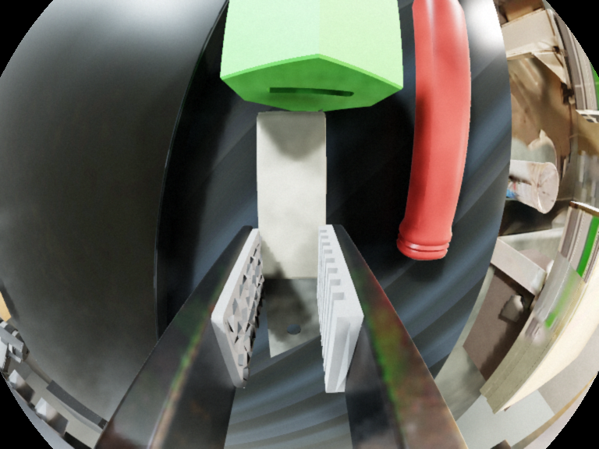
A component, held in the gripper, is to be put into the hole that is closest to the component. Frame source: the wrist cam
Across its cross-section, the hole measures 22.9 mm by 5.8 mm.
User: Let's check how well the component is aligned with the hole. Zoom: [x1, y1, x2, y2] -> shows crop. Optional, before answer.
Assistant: [170, 70, 480, 380]
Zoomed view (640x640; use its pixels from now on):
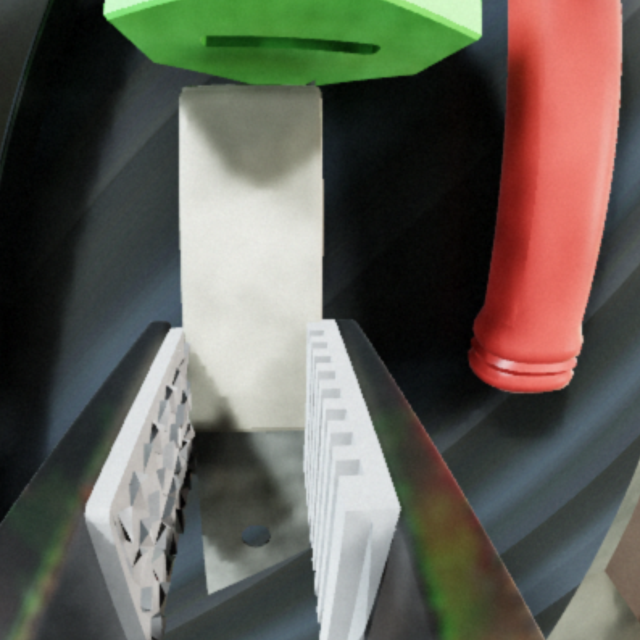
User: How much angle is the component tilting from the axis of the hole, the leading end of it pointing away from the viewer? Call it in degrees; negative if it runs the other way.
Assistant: 7
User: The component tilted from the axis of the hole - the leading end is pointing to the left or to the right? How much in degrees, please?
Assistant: 1 degree left
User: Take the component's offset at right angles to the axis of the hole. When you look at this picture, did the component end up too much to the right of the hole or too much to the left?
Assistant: left
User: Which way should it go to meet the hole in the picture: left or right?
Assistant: Right
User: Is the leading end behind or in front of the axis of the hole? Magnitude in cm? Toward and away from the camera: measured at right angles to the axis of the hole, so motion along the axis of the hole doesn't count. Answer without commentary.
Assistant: 0.61 cm behind
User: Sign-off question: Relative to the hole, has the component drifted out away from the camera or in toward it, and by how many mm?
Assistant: Out away from the camera, 6.1 mm
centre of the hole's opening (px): (290, 43)
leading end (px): (253, 77)
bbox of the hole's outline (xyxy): [197, 36, 383, 55]
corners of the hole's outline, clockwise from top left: (197, 36), (383, 45), (373, 55), (203, 47)
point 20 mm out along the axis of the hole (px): (285, 194)
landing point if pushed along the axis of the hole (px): (254, 52)
